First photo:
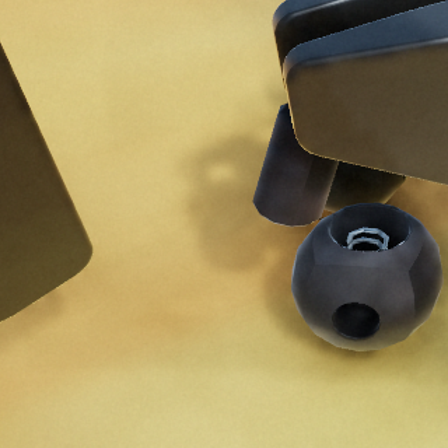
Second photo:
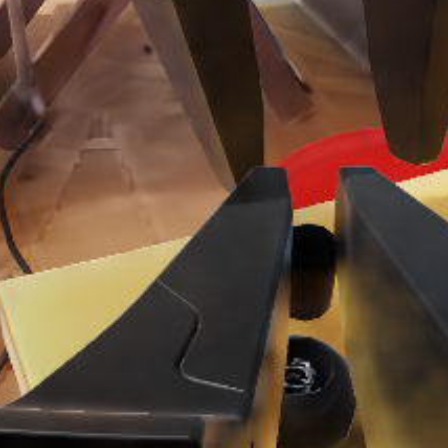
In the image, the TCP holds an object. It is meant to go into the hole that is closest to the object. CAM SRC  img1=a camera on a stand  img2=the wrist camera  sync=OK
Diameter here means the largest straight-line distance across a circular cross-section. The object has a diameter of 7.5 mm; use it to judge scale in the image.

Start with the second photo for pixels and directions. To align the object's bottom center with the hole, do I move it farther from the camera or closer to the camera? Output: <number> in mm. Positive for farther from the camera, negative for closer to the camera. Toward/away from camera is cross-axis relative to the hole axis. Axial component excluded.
-9.2

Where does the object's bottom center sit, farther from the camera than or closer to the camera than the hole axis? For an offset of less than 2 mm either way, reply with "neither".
Farther

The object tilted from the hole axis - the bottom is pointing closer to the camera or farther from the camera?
Farther

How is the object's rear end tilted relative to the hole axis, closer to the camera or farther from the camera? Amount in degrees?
Closer, 14°

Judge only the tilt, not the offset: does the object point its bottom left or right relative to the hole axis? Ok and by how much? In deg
0°
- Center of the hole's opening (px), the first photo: (370, 227)
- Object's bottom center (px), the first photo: (287, 208)
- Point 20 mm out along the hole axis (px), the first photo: (375, 79)
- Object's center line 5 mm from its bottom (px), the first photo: (298, 172)
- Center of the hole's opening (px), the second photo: (298, 365)
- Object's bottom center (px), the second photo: (303, 298)
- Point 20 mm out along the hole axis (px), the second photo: (313, 253)
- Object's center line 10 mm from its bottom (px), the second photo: (308, 257)
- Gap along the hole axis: 3.3 mm
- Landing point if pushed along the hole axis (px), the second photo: (301, 315)
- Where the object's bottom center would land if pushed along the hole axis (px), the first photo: (287, 231)
